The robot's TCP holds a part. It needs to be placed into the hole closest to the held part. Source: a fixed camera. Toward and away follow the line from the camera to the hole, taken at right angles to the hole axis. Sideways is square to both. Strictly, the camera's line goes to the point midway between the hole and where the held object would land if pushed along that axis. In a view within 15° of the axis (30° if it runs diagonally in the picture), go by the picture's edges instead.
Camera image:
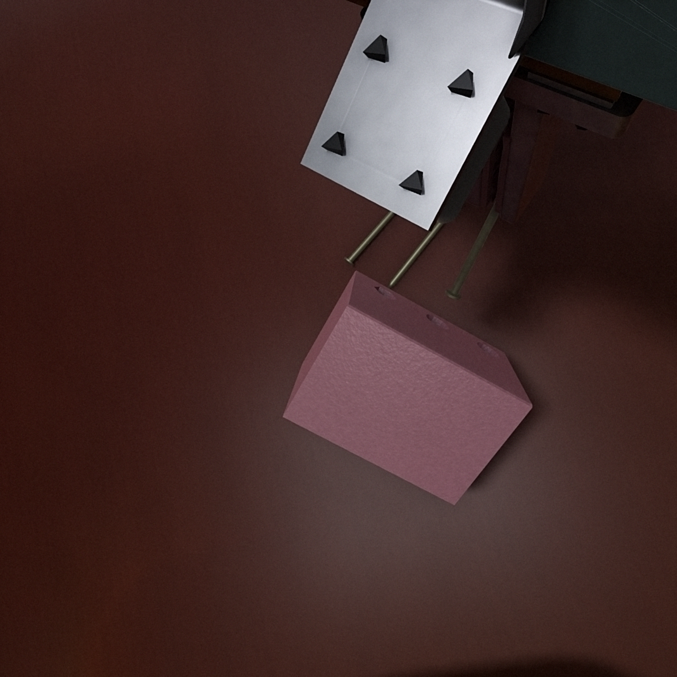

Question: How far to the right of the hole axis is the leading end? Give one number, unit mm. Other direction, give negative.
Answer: -0.6

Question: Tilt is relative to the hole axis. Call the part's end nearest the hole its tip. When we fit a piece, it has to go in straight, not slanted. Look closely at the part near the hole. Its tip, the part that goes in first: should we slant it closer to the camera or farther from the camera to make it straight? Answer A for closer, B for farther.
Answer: A

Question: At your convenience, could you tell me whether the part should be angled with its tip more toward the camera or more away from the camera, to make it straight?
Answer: Toward

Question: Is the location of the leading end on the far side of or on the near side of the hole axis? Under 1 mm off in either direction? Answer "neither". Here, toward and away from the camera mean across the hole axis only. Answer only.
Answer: Near side

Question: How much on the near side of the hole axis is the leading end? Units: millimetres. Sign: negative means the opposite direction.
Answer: +3.9

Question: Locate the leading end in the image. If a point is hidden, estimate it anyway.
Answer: (452,295)

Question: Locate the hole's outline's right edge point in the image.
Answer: (448,329)

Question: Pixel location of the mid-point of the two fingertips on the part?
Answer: (504,190)

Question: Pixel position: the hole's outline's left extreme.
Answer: (426,314)

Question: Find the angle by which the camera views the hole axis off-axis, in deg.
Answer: 76°

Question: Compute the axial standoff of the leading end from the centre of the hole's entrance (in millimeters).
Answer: 12.3 mm

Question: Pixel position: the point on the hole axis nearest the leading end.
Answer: (455,294)

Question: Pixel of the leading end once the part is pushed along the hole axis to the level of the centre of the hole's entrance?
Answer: (434,323)

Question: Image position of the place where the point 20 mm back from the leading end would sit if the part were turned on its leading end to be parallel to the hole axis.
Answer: (484,248)
